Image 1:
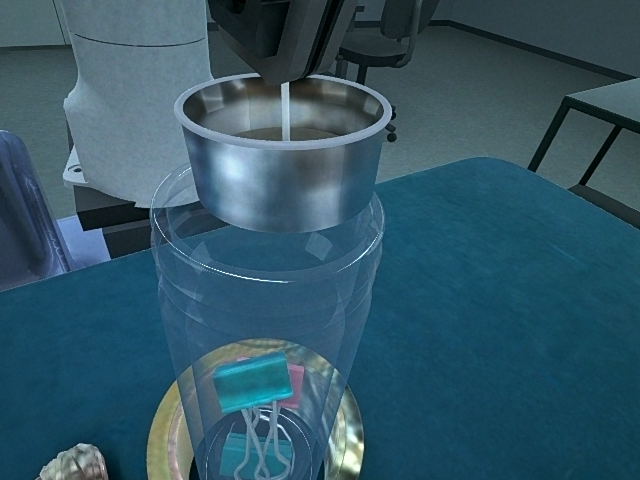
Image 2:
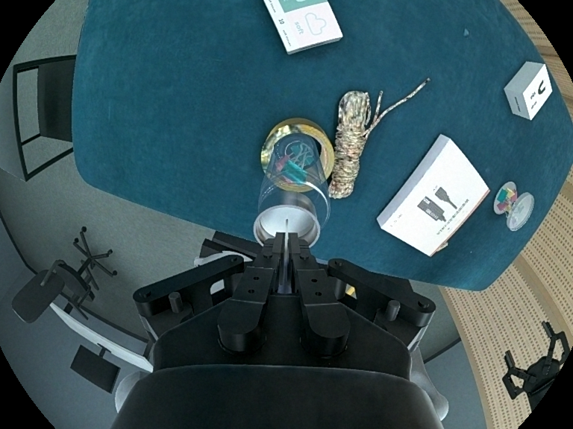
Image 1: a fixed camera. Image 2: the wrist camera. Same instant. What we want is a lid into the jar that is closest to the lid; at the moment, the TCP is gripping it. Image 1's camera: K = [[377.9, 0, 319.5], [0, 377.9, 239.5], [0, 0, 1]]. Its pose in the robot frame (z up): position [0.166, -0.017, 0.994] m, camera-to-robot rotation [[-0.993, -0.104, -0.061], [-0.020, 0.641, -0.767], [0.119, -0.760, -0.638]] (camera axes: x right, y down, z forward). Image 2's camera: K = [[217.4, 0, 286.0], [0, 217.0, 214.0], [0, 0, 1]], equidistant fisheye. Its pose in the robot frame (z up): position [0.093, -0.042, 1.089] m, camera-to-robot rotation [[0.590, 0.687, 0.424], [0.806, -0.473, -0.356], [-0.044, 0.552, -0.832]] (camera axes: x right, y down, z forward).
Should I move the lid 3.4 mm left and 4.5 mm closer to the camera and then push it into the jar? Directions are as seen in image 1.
No. Swing the lid's rear end 4 degrees right and 2 degrees closer to the camera, pivoting on its leading end. Then make that move, and push it straight in.
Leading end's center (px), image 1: (286, 181)
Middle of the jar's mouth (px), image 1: (273, 198)
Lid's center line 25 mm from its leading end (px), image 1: (285, 87)
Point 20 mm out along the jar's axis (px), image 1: (276, 127)
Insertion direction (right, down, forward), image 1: [-0.12, 0.76, 0.64]
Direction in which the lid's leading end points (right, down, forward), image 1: [-0.04, 0.79, 0.61]
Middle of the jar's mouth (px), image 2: (294, 212)
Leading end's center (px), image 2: (287, 214)
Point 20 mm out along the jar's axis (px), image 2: (293, 226)
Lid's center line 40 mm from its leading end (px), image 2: (286, 250)
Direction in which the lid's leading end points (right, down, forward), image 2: [0.02, -0.62, 0.78]
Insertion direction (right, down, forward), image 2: [0.04, -0.55, 0.83]
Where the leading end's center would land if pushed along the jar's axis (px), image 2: (287, 212)
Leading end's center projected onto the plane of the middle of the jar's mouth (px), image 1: (286, 190)
